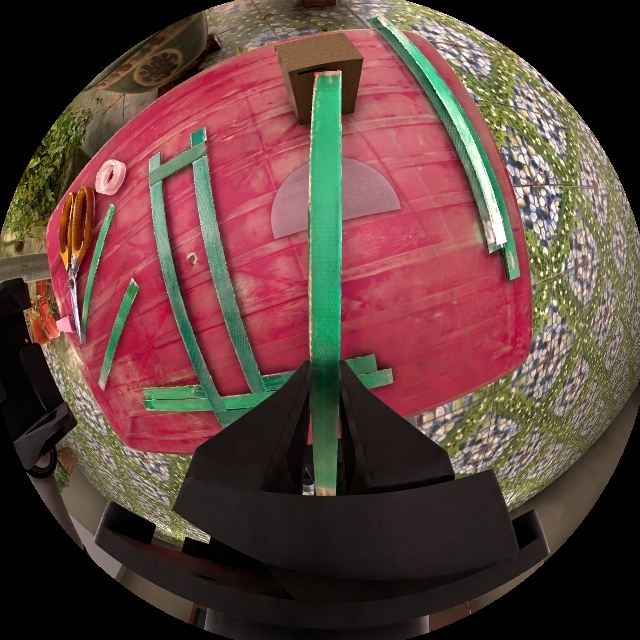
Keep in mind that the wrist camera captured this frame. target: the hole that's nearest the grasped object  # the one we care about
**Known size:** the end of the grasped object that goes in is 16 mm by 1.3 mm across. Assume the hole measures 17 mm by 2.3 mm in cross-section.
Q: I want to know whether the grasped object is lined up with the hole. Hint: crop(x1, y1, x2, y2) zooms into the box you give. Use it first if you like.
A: crop(290, 30, 400, 140)
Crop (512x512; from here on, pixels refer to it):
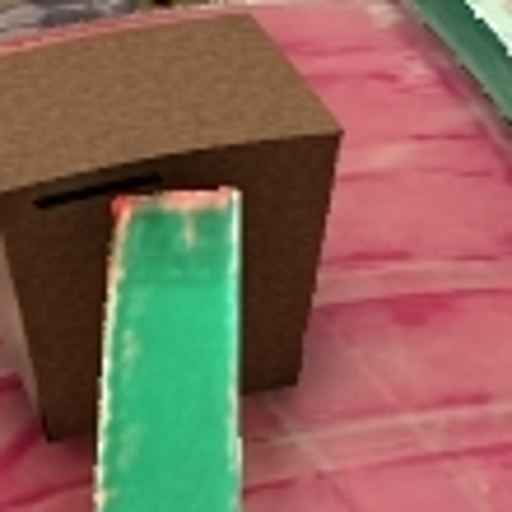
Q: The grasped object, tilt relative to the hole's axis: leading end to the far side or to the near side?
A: Far side
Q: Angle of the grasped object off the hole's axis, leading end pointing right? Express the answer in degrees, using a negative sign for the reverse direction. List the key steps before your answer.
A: Leading end at (175,194)
30 mm back along its center line: (179,345)
If it were straight, that would be at (261,342)
The difference has a component of 74.0 px left
At about 8.55 px/mm, that's 74.0 / 8.55 = 8.7 mm
Its tail end leans asin(8.7 / 30) = 17° that way, so its leading end points right
Answer: 17
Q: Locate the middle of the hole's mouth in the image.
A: (98,190)
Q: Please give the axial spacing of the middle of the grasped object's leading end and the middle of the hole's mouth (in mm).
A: 4.9
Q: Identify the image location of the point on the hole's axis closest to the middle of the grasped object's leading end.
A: (110,210)
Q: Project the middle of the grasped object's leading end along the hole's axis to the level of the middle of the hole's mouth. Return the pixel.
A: (163,174)
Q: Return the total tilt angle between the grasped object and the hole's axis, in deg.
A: 18
